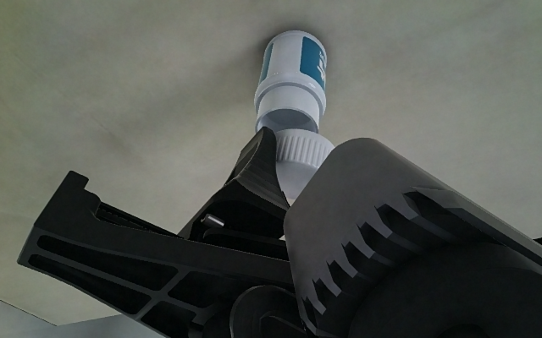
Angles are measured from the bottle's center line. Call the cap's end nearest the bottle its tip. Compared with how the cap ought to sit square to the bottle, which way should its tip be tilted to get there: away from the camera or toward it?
Away from the camera

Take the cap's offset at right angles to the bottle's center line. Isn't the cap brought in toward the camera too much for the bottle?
No

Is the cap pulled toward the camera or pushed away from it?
pushed

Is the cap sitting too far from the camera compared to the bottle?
Yes

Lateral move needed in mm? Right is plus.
-7.9 mm

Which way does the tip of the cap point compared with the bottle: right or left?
Right
